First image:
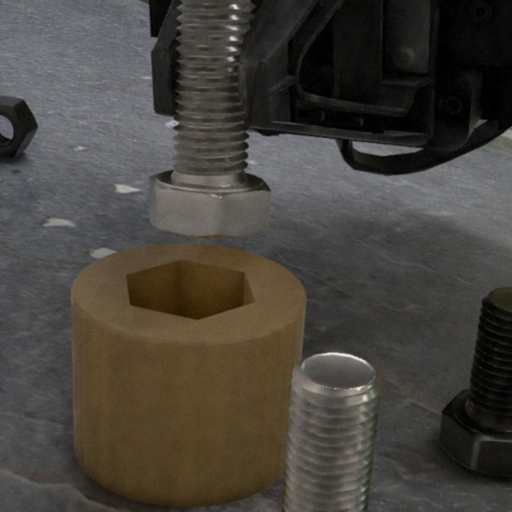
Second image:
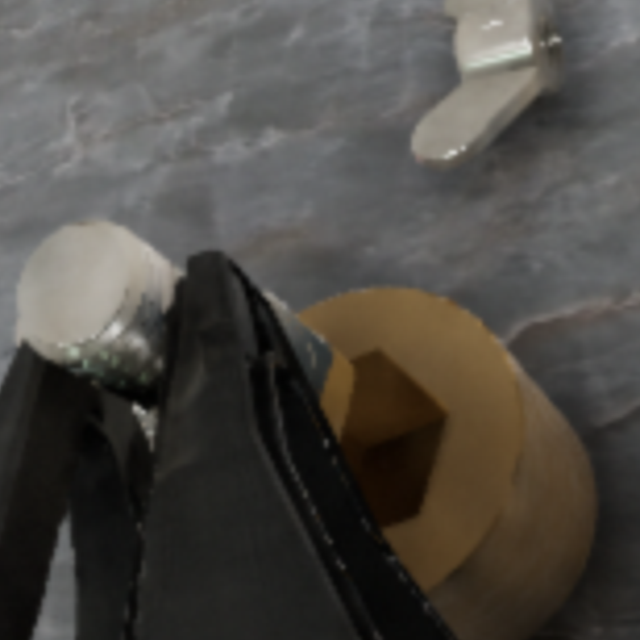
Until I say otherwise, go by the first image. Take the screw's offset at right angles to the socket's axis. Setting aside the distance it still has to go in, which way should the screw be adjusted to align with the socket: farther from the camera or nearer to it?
Farther
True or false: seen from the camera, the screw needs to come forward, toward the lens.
False
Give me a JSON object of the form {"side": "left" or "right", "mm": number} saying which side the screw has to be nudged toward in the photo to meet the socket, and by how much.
{"side": "left", "mm": 3}
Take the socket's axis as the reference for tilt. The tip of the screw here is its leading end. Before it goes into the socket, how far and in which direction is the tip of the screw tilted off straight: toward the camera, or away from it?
8.2° toward the camera
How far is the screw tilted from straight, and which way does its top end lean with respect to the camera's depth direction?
8.2 degrees, top end away from the camera
